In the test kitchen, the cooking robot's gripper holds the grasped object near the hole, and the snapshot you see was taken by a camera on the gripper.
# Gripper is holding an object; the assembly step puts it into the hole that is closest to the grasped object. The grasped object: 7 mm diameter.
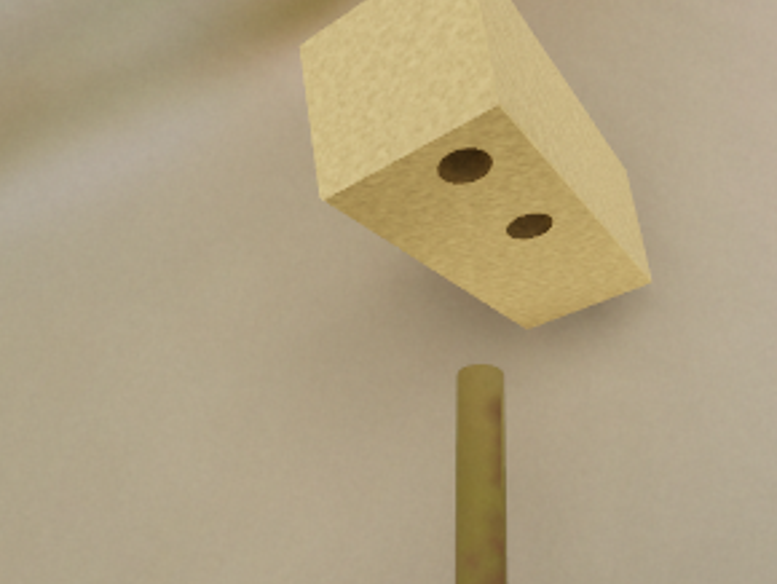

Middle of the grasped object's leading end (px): x=480, y=373
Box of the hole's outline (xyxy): [437, 148, 492, 184]
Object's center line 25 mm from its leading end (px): x=481, y=544
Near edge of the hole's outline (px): x=462, y=148
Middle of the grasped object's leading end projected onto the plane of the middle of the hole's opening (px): x=448, y=191
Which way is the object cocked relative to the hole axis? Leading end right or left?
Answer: Right
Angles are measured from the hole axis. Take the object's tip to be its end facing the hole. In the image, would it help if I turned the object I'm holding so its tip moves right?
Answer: No
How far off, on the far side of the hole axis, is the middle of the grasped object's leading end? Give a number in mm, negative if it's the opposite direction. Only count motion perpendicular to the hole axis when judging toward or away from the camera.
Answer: 5.3
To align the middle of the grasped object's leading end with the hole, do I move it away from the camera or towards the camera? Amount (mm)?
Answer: Towards, 5.3 mm
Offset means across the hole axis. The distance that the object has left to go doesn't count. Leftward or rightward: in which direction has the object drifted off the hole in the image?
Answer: Leftward
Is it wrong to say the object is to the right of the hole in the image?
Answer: Yes
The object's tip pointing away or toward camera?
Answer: away
